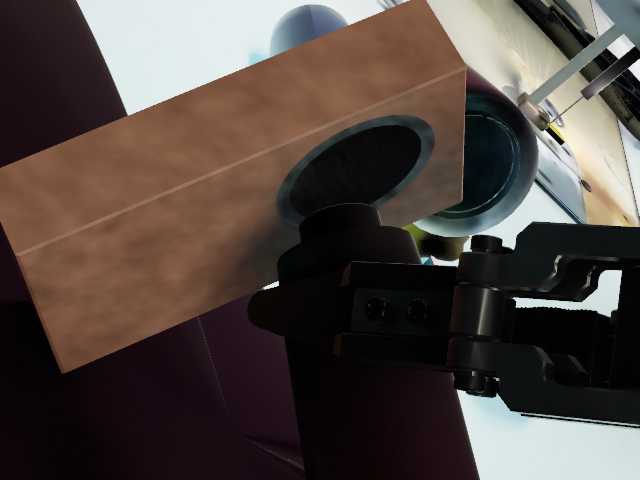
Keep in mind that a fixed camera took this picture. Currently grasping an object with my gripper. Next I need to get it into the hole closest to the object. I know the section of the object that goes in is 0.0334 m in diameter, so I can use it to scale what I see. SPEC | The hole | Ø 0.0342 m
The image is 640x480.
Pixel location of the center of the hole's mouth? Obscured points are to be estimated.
(356, 173)
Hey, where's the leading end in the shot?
(338, 217)
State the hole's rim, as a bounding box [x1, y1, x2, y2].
[289, 125, 421, 218]
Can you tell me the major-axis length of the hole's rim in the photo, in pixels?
145 px
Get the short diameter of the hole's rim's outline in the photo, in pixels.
69 px
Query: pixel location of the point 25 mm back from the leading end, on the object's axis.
(359, 318)
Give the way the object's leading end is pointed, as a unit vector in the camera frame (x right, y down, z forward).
[-0.19, -0.92, 0.33]
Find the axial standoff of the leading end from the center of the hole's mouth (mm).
10.9 mm
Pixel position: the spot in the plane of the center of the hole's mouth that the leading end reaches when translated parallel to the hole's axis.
(318, 180)
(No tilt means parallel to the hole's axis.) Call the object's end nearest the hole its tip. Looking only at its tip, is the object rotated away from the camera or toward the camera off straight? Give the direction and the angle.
Toward the camera, 7°
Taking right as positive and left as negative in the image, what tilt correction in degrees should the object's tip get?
-16°
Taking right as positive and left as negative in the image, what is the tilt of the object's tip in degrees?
16°
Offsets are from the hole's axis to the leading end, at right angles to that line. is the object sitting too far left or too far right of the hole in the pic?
too far left
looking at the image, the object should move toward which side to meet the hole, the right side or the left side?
the right side
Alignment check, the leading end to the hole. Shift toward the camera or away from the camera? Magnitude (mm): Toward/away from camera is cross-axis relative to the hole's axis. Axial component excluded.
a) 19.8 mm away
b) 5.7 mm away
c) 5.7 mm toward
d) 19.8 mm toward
b
